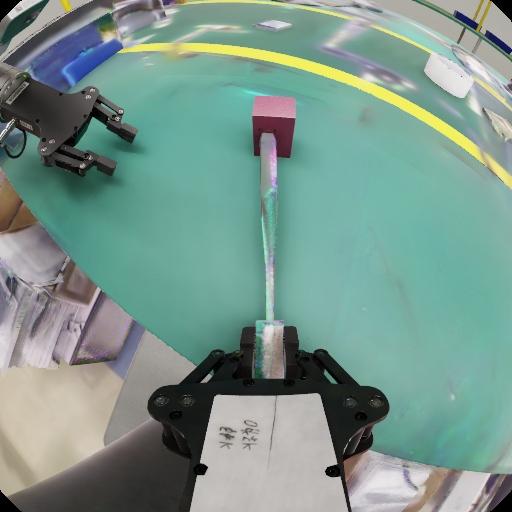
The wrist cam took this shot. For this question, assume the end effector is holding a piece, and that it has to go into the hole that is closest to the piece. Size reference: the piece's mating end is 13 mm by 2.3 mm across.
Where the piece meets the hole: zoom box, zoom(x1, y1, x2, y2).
zoom(200, 100, 300, 200)
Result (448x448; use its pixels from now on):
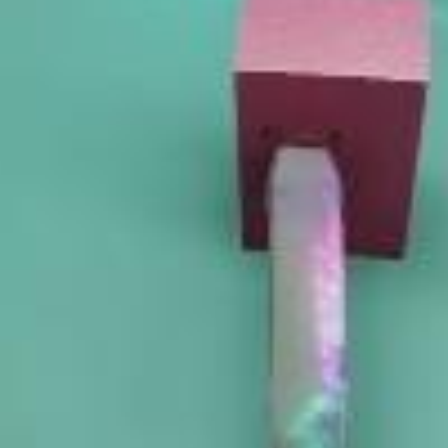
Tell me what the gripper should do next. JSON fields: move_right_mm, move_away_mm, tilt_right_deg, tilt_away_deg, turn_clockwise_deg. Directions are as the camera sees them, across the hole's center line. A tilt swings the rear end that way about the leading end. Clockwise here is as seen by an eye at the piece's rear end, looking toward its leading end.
{"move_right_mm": -0.8, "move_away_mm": -2.0, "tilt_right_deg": -5, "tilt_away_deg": -4, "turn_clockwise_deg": -7}
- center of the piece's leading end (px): (303, 150)
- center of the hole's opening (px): (300, 135)
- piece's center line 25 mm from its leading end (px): (306, 256)
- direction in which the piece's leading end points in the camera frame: [0.01, -0.97, 0.24]
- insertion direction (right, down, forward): [0.08, -0.95, 0.31]
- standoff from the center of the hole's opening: 2 mm
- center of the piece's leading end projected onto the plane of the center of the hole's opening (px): (303, 143)
